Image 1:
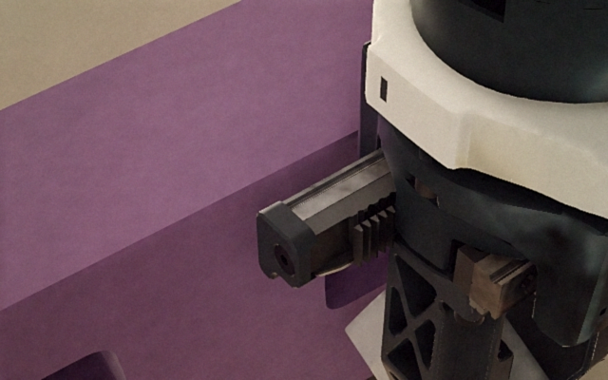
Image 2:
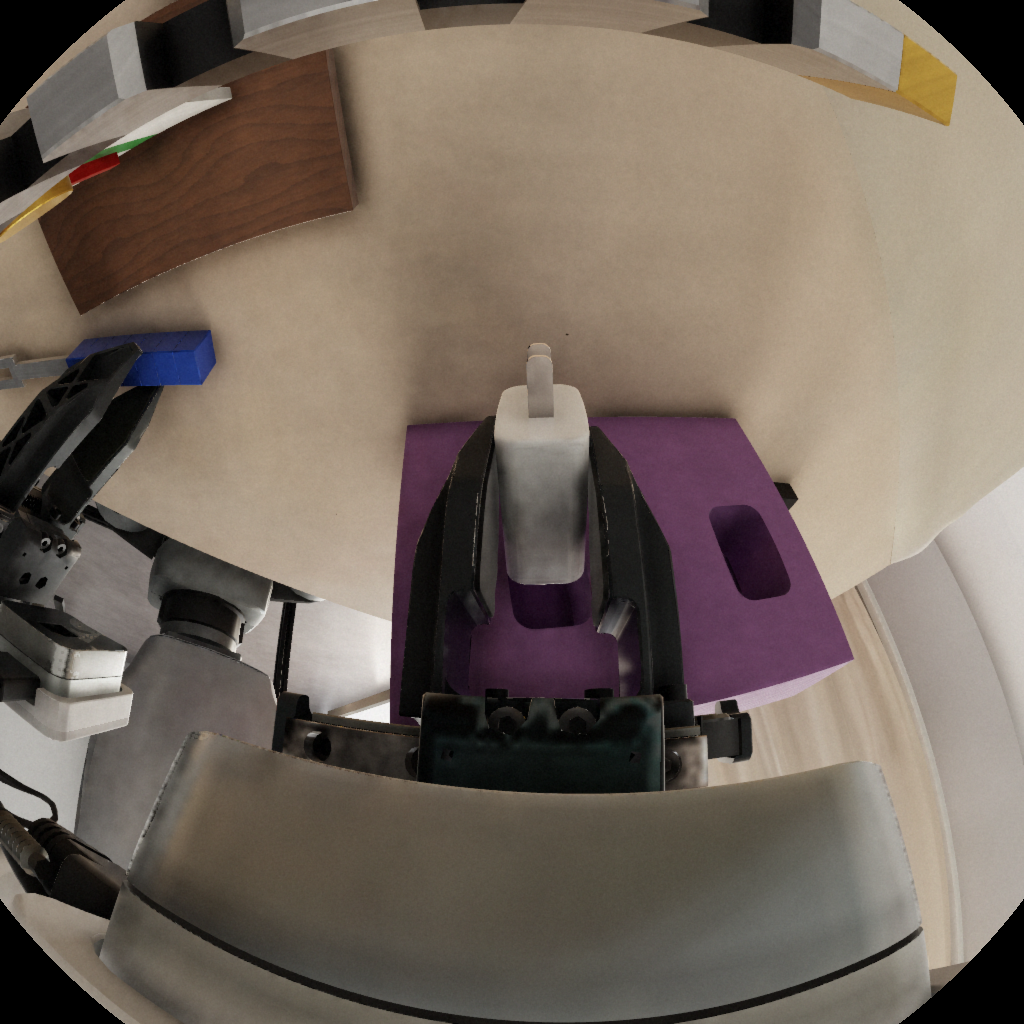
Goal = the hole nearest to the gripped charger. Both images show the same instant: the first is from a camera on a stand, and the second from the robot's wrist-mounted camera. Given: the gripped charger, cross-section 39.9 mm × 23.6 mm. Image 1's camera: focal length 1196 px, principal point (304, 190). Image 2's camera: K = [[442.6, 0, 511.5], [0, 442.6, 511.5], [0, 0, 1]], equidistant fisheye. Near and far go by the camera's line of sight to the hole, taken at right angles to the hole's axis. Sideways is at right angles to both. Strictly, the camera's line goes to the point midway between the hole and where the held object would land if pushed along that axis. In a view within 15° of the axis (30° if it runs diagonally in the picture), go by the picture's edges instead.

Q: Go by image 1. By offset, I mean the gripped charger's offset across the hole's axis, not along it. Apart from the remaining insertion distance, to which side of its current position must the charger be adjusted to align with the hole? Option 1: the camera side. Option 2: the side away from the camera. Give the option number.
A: 1
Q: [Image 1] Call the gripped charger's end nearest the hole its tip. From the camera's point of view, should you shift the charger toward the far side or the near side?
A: The near side
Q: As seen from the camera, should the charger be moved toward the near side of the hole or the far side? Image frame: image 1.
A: near
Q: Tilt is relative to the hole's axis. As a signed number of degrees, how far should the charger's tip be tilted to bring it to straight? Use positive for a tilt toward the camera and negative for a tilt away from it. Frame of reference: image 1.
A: -17°
